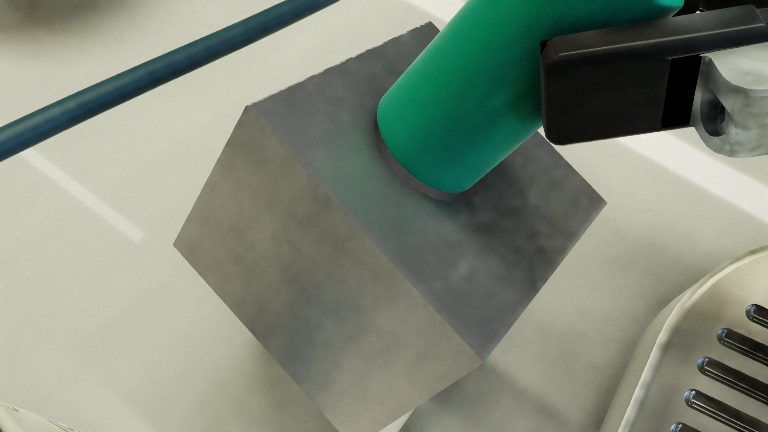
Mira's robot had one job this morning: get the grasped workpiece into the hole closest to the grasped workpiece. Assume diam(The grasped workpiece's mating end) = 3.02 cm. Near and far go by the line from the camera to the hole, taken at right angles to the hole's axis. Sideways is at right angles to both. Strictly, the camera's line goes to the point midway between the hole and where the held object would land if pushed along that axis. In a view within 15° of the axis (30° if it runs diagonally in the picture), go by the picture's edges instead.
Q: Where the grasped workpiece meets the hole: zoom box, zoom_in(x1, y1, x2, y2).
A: zoom_in(290, 0, 670, 380)
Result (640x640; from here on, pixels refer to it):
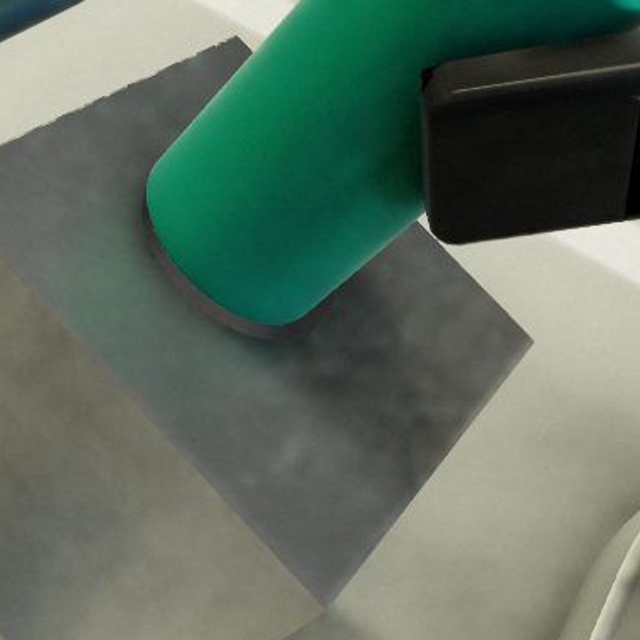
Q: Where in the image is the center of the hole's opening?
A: (241, 245)
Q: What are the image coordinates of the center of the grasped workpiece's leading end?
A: (232, 237)
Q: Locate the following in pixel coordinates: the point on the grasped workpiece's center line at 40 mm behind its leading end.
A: (429, 43)
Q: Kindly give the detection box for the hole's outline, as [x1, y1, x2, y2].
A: [141, 157, 334, 340]
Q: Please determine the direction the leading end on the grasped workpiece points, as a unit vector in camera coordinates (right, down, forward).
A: [-0.55, 0.51, 0.67]
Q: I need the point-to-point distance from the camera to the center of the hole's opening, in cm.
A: 16.9 cm
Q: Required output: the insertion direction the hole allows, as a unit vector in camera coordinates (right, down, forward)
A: [-0.48, 0.53, 0.70]
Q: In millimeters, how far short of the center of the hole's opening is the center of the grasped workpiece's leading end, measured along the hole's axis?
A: 1.3 mm
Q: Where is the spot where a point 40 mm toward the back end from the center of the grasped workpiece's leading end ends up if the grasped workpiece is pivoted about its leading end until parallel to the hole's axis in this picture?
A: (408, 32)
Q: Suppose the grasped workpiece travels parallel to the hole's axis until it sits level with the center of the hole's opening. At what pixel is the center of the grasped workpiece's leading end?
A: (227, 242)
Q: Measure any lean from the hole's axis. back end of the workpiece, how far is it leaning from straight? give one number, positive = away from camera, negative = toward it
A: +2.5°
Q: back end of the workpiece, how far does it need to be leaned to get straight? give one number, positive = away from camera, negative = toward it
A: -2.5°
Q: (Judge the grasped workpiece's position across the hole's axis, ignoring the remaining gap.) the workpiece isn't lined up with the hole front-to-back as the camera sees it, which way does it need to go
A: back, away from the camera
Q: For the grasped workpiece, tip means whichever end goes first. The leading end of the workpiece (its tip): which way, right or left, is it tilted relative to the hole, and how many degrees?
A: Left, 3.8°
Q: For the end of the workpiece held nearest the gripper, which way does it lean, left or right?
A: right
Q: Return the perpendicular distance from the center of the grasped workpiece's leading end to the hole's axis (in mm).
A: 2.3 mm
